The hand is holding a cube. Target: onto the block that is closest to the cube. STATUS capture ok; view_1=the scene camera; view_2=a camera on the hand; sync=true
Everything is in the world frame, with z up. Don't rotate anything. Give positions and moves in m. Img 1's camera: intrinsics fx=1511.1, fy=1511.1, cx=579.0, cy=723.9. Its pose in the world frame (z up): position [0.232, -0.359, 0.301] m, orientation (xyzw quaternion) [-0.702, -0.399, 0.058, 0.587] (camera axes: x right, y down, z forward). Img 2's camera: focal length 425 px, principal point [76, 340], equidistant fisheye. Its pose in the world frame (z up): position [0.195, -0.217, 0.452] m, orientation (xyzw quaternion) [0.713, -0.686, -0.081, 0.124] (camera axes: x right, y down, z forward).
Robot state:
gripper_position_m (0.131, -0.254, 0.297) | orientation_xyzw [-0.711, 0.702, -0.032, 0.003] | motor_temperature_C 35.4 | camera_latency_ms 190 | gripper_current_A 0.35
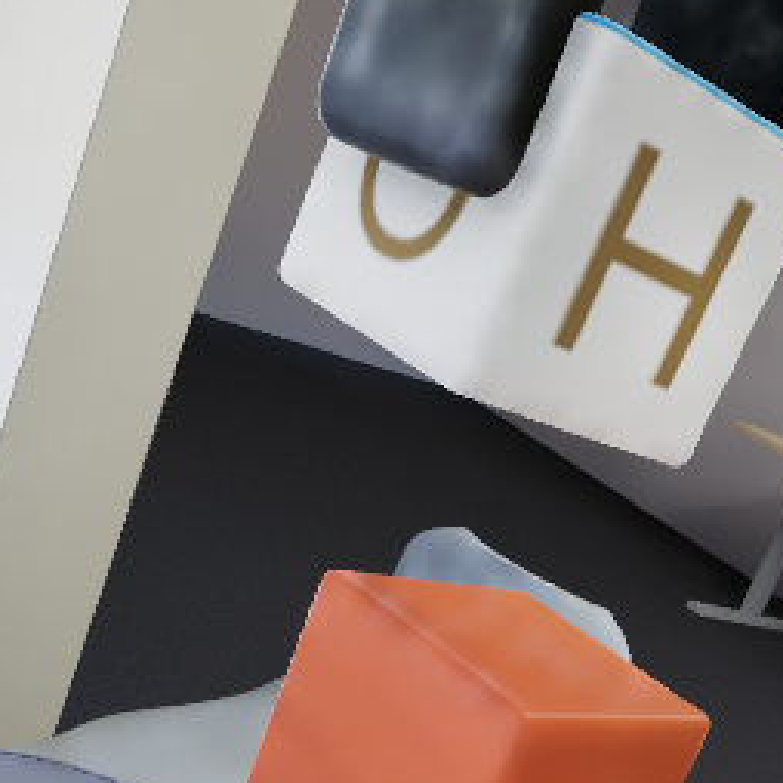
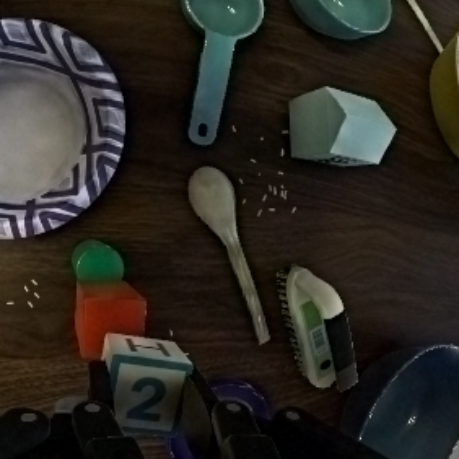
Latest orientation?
[-0.711, 0.702, -0.032, 0.003]
